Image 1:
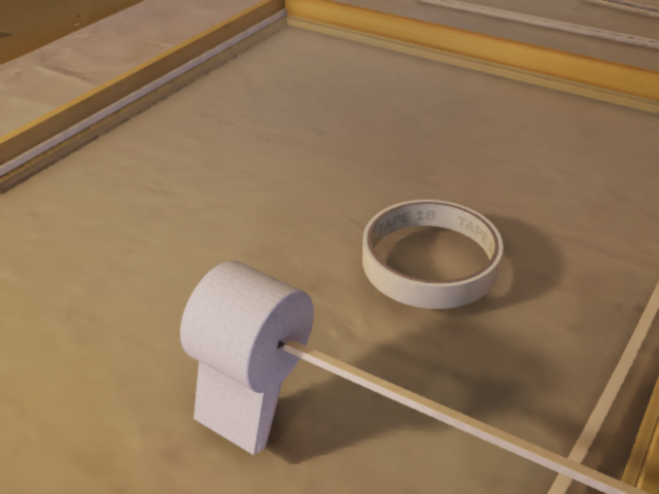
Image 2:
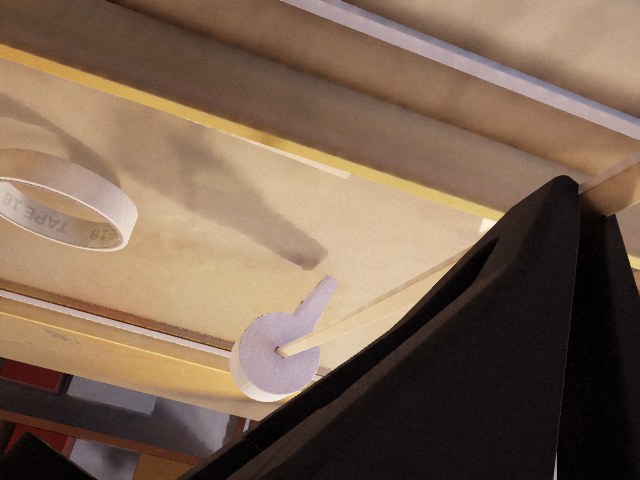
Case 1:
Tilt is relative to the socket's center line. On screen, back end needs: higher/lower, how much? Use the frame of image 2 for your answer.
Higher, 4.5°
